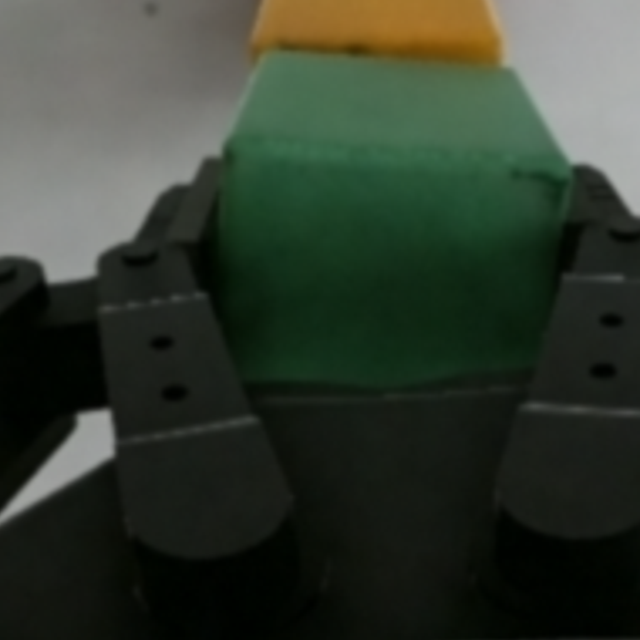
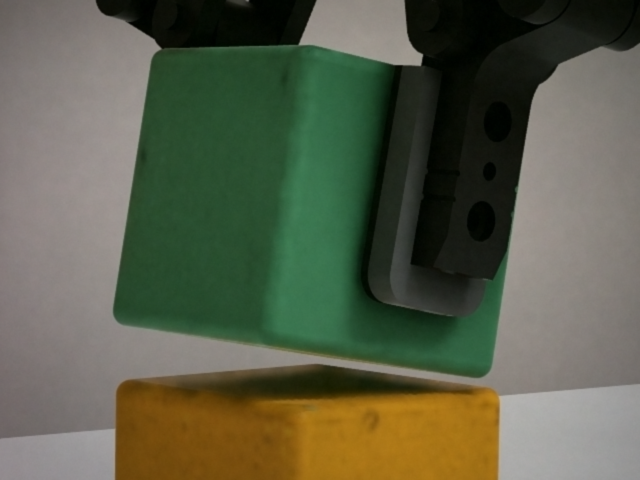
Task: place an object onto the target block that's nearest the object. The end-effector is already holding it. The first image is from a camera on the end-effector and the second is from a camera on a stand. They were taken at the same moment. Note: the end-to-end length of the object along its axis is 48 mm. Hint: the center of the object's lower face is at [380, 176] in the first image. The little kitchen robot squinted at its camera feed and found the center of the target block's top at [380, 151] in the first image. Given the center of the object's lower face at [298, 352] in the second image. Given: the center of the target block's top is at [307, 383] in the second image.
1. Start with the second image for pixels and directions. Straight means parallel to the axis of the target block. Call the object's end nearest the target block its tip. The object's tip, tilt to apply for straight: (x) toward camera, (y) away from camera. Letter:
y
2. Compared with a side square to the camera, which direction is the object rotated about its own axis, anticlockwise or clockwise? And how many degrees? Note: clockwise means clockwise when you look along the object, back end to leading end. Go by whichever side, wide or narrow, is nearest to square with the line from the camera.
Anticlockwise, 36°
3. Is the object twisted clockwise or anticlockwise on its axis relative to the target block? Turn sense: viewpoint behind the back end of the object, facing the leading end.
Clockwise
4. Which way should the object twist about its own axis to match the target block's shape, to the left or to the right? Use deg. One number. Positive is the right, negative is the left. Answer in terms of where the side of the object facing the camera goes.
+6
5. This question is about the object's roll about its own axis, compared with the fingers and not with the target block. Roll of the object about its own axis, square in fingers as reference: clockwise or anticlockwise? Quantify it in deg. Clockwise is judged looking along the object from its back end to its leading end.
Clockwise, 7°
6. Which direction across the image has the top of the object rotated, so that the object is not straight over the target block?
Right
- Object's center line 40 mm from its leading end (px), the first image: [385, 282]
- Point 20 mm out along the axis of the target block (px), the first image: [382, 212]
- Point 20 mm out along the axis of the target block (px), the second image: [309, 264]
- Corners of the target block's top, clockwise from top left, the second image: [112, 378], [317, 361], [503, 387], [296, 408]
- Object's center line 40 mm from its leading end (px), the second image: [333, 116]
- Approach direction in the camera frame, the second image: [-0.02, 1.00, 0.06]
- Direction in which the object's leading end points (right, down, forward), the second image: [-0.15, 0.99, -0.05]
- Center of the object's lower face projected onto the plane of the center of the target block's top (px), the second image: [297, 383]
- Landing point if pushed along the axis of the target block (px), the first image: [380, 161]
